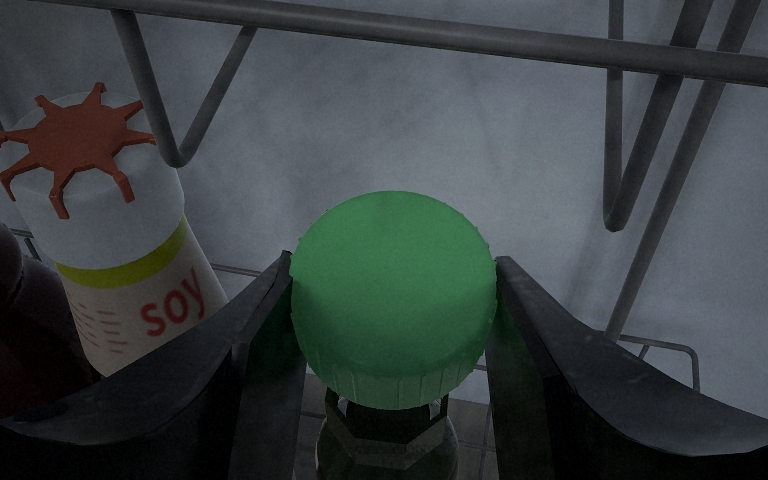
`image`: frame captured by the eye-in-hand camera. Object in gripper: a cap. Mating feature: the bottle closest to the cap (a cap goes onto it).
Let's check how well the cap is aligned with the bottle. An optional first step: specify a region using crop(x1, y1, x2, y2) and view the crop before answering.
crop(240, 150, 570, 480)
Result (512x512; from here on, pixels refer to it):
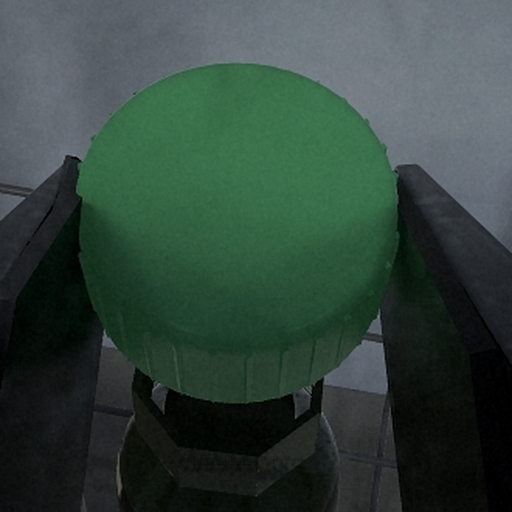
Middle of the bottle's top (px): (232, 364)
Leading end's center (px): (236, 259)
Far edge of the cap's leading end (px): (235, 130)
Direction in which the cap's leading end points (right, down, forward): [0.01, 0.51, 0.86]
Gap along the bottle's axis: 41.5 mm
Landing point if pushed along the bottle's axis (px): (235, 412)

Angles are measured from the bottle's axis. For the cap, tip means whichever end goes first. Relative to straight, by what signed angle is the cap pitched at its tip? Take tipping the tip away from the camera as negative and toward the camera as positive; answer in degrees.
-9°

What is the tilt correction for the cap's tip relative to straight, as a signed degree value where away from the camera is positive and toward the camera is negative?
-9°

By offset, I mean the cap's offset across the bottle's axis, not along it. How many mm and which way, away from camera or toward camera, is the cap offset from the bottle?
8.1 mm toward the camera.

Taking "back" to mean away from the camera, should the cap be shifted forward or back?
back
